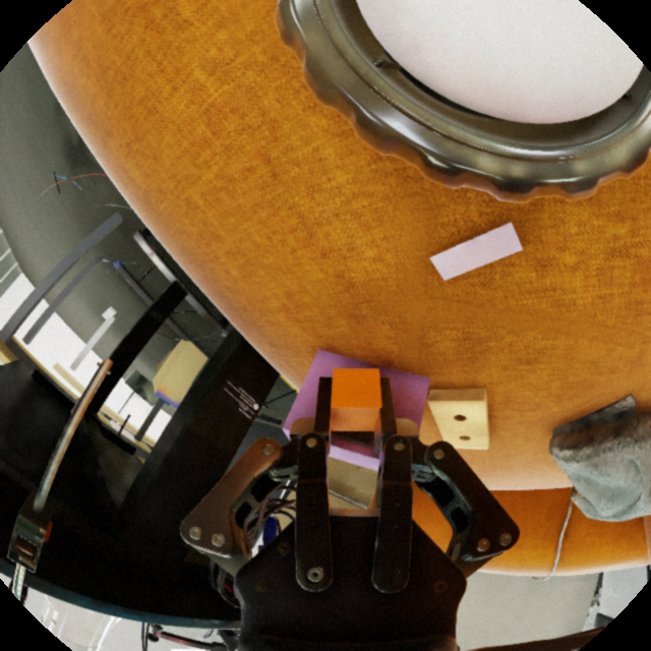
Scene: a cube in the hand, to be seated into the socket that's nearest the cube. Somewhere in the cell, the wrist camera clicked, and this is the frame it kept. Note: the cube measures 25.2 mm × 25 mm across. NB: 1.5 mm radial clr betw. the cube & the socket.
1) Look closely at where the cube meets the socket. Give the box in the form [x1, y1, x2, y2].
[280, 360, 400, 480]
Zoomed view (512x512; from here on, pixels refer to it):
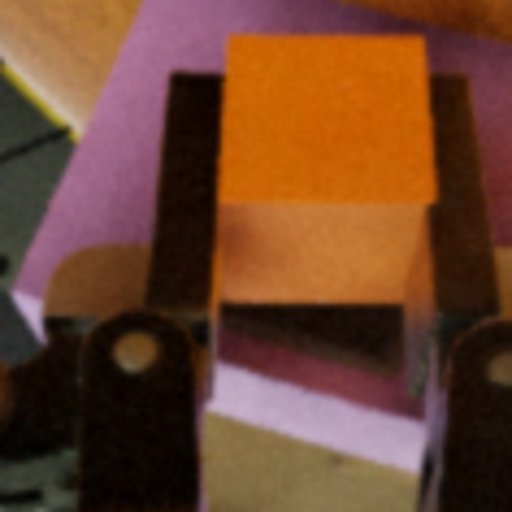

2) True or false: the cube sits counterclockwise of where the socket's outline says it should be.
True.

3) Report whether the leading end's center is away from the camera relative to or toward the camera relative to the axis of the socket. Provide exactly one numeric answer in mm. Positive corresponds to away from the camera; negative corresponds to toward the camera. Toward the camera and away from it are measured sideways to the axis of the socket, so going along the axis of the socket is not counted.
0.4

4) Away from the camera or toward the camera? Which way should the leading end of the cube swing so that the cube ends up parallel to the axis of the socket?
away

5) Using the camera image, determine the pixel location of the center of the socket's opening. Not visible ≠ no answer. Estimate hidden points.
(317, 239)

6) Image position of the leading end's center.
(319, 223)

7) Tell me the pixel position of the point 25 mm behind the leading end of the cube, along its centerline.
(327, 116)

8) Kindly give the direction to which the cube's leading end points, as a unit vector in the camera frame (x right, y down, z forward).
[0.04, 0.75, 0.66]

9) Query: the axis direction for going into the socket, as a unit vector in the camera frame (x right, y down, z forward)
[0.07, 0.63, 0.77]

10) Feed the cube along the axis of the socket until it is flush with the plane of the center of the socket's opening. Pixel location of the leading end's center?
(318, 237)

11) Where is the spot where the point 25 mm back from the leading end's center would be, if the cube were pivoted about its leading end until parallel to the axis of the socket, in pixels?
(323, 146)
